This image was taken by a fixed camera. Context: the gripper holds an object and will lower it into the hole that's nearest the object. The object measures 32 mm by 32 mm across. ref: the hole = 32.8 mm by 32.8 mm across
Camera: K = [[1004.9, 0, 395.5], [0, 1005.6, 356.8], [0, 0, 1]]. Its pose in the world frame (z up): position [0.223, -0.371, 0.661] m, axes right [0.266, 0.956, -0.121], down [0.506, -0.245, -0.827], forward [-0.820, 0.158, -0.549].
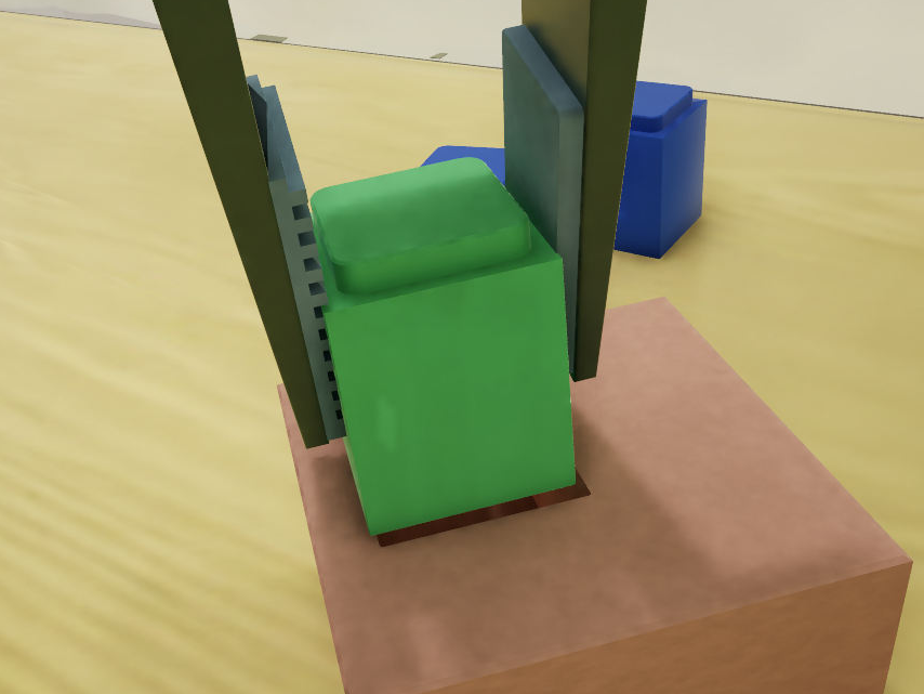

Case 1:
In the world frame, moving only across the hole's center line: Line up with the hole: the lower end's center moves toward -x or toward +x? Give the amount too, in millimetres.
1.2 mm +x

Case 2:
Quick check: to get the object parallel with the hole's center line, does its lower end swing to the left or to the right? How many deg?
1° left

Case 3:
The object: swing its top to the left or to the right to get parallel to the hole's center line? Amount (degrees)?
1° right

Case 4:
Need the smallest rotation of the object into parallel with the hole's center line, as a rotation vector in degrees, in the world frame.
[-1, 1, 0]

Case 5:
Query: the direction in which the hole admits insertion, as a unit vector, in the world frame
[0.00, 0.00, -1.00]

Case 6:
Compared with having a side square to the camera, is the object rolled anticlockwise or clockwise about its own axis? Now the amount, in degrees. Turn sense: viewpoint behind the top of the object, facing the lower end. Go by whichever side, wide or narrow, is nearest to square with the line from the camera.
9° anticlockwise

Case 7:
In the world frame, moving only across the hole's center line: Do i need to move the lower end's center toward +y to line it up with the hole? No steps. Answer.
Yes

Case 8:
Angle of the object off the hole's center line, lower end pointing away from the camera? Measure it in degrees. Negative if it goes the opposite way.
-1

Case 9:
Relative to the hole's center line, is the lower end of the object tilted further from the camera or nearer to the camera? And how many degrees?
1° nearer

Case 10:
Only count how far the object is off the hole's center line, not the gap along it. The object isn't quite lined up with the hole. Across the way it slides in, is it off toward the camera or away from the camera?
away

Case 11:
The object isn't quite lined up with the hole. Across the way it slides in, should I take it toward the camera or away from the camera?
toward

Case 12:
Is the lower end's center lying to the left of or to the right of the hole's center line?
Left

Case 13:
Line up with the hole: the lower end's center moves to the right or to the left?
Right

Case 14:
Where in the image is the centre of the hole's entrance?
[457, 454]

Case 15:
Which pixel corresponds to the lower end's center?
[448, 448]

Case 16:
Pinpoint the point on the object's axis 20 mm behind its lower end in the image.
[433, 345]

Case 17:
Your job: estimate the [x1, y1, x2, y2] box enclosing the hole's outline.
[341, 378, 591, 547]

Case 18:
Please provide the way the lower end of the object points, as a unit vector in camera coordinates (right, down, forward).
[0.14, 0.83, 0.54]

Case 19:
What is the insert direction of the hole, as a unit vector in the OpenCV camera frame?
[0.12, 0.83, 0.55]

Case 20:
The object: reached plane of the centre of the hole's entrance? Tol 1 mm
Yes

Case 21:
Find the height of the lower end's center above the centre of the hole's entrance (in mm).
0.8

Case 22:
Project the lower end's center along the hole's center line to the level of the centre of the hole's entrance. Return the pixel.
[448, 452]
